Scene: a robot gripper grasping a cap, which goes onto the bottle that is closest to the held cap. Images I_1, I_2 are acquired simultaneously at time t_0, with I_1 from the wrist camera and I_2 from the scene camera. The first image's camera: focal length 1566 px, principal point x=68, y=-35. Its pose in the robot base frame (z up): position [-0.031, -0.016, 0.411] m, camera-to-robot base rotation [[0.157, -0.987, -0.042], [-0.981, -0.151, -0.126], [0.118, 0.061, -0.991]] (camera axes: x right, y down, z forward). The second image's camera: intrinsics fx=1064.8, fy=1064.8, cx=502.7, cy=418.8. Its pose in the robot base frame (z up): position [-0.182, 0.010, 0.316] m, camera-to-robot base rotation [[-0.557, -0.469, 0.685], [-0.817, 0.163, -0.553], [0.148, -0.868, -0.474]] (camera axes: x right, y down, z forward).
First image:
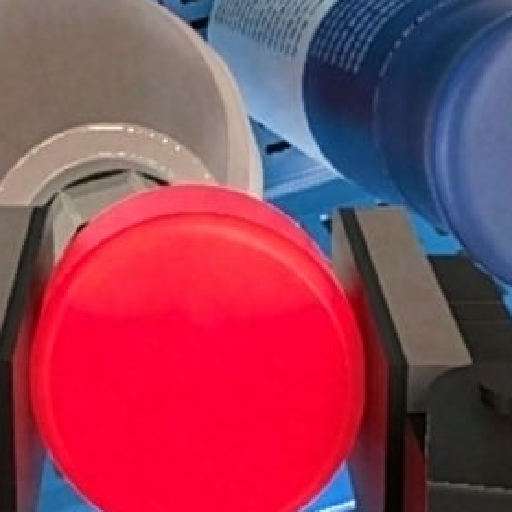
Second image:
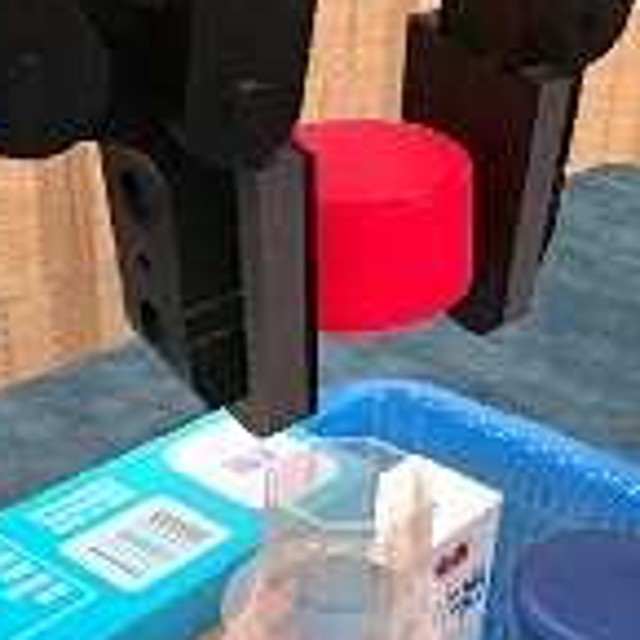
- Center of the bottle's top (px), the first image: x=135, y=295
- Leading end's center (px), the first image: x=191, y=331
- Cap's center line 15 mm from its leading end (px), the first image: x=197, y=378
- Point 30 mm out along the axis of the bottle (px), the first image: x=186, y=381
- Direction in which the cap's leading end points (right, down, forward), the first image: [0.04, -0.04, 1.00]
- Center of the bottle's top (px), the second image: x=351, y=479
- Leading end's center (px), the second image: x=356, y=282
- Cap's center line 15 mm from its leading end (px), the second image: x=348, y=168
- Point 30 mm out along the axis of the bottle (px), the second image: x=370, y=274
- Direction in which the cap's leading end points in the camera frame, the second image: [-0.02, 0.83, 0.56]
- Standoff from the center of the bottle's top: 27.2 mm
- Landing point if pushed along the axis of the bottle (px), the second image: x=340, y=464
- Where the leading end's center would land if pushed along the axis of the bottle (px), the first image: x=145, y=261

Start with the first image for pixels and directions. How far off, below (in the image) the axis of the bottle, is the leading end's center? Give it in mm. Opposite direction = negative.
-4.0

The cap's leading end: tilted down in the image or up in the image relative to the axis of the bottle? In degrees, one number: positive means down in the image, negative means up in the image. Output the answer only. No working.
1

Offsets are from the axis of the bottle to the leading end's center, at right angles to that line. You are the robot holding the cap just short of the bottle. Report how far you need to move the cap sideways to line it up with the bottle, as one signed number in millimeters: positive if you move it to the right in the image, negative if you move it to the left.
-1.1 mm

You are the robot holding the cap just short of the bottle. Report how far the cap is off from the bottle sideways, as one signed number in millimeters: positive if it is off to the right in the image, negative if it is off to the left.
+1.1 mm

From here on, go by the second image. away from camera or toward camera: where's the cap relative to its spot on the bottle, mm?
away from camera, 3.8 mm

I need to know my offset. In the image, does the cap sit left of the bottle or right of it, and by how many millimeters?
Left of it, 1.6 mm

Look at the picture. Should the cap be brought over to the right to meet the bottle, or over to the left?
right
